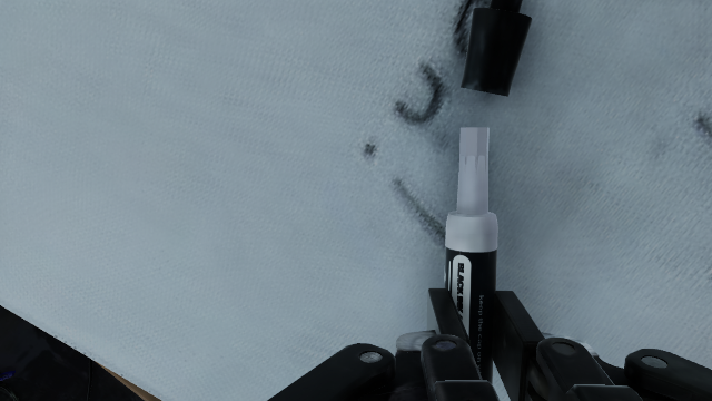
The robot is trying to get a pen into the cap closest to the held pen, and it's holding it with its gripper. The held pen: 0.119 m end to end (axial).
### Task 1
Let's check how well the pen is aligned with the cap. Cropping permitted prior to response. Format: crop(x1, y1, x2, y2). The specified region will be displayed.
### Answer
crop(400, 70, 560, 230)
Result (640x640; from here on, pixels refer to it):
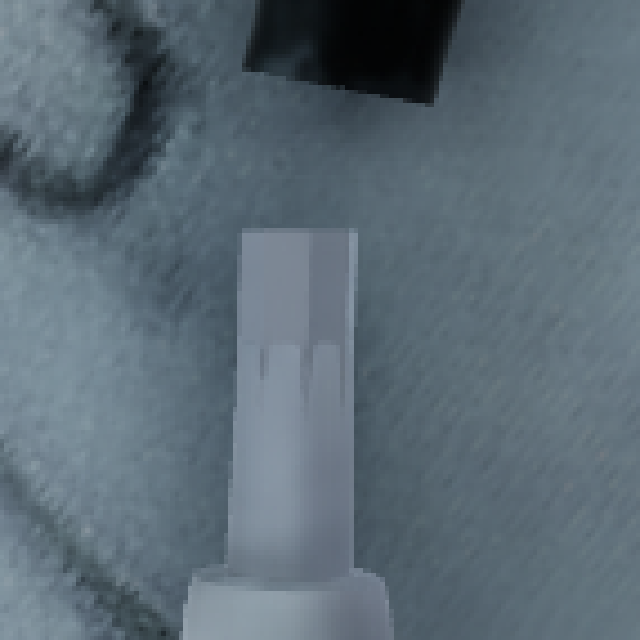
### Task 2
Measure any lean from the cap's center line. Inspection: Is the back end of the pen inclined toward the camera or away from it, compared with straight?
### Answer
The back end is inclined 5° toward the camera.
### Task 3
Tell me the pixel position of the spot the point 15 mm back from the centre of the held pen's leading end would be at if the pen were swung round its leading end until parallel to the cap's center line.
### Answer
(254, 414)
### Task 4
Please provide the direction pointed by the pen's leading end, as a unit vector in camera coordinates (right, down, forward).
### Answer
[0.00, -0.99, -0.13]
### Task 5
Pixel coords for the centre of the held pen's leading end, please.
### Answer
(298, 231)
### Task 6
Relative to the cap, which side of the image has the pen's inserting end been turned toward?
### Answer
Left
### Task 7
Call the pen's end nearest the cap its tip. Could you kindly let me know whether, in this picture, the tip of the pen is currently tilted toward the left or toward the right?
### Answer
The tip is tilted toward the left.
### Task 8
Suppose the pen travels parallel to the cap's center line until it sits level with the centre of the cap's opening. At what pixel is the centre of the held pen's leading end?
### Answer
(333, 87)
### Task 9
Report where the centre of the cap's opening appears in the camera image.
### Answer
(336, 87)
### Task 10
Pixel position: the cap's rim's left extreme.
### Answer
(272, 75)
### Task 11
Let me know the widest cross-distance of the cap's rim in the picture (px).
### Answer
132
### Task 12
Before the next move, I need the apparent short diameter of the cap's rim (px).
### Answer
1
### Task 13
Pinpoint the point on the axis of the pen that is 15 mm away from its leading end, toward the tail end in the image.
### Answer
(292, 421)
